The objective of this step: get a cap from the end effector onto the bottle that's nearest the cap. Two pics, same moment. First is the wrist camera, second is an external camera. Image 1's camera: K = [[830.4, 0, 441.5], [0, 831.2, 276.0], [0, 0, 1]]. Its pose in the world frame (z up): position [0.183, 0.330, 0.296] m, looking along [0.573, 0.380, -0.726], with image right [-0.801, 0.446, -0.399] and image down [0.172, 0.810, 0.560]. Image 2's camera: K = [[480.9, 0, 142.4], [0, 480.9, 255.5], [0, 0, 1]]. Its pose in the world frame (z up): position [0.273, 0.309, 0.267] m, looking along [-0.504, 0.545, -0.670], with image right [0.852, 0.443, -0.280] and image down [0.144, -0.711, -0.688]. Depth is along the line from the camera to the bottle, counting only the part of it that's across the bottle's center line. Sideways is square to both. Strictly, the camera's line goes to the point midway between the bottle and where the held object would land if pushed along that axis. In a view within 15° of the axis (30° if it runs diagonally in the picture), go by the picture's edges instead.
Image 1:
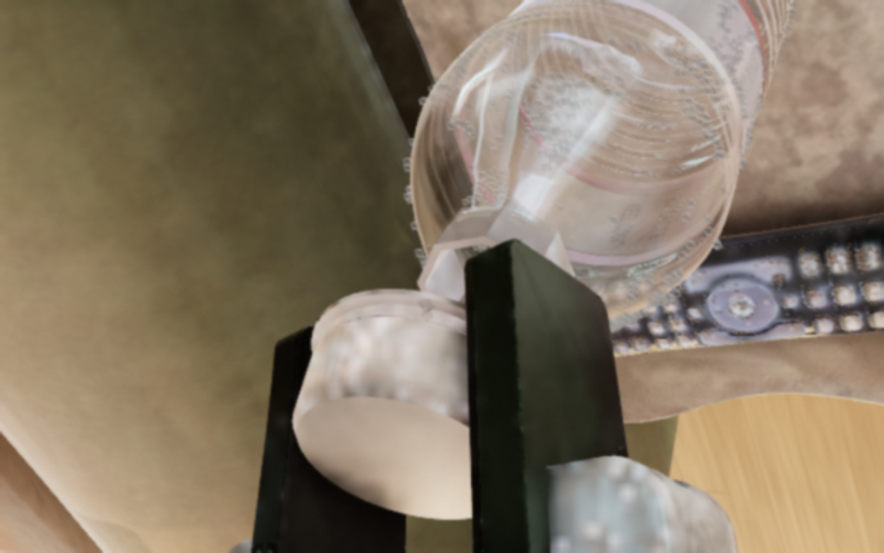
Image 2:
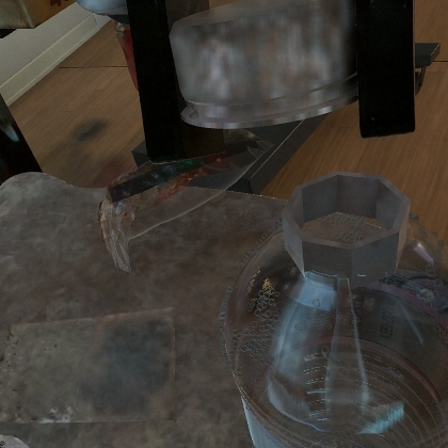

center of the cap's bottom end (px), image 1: [426, 367]
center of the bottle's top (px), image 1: [485, 298]
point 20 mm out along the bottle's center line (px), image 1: [436, 377]
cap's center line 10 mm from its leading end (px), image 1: [405, 433]
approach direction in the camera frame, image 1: [0.40, -0.56, 0.73]
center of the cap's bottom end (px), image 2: [271, 98]
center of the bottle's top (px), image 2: [343, 206]
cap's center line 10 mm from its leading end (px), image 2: [266, 33]
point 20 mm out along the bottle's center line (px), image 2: [343, 123]
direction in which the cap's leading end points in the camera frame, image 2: [0.22, 0.84, 0.49]
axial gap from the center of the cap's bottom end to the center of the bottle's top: 30.7 mm
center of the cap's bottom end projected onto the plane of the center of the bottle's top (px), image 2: [286, 233]
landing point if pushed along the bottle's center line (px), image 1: [507, 240]
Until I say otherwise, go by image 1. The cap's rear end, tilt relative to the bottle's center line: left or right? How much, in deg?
13° right
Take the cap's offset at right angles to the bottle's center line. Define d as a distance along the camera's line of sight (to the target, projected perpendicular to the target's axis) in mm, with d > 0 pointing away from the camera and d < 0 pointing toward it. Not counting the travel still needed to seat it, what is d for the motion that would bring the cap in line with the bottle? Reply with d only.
13.0
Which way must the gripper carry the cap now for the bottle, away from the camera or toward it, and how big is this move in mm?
Away from the camera, 13.0 mm.
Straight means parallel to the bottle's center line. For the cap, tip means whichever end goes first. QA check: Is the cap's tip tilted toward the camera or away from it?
The tip is tilted 6° toward the camera.
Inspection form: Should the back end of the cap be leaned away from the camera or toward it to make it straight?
The back end should be leaned 6° toward the camera.
